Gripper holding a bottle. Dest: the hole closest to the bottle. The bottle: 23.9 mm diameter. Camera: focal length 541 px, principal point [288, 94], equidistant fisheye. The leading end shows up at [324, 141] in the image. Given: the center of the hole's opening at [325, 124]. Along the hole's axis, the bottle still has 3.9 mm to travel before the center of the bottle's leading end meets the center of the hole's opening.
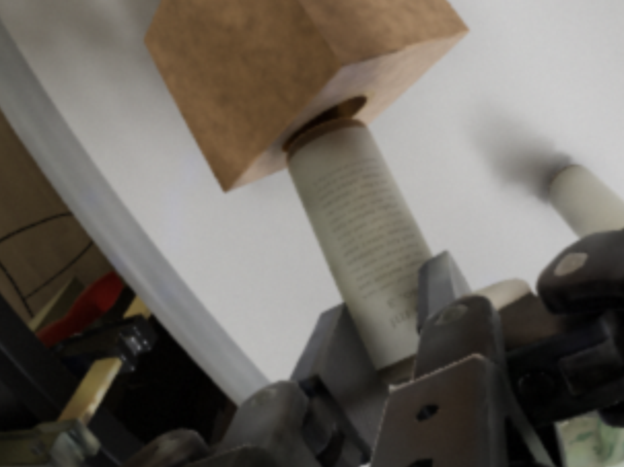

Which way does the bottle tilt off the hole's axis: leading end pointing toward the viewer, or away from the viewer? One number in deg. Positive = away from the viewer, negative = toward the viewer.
14.0
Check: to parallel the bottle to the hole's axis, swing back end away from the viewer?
yes
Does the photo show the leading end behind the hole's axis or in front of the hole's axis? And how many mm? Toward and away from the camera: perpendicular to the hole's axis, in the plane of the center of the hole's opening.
Can't tell exactly from this view: probably between 5.0 mm in front and 7.0 mm behind. A closer look or another angle would help.
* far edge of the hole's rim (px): [330, 133]
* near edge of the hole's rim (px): [319, 114]
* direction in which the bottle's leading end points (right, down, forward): [-0.35, -0.78, 0.51]
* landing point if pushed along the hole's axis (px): [317, 129]
